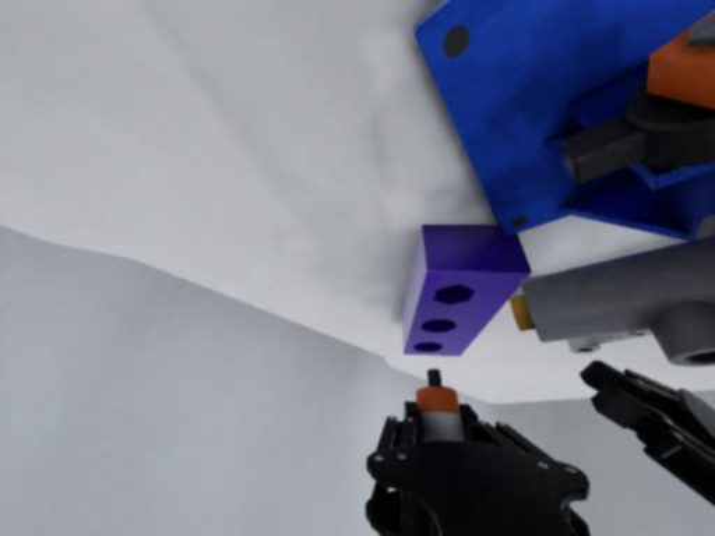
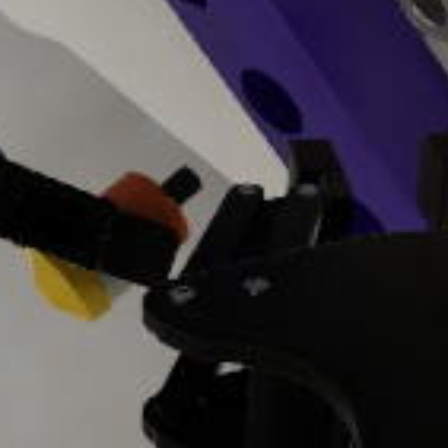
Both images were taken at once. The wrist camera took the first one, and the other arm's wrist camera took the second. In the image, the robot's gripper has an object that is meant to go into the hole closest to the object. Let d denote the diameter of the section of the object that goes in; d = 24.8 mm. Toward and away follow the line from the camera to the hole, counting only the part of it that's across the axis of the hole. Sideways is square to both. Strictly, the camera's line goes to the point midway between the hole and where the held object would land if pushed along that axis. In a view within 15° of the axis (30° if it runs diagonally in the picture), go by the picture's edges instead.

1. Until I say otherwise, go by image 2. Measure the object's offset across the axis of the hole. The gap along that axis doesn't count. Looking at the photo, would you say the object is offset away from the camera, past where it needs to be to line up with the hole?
Yes
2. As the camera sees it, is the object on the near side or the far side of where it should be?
the far side
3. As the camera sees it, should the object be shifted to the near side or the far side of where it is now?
the near side
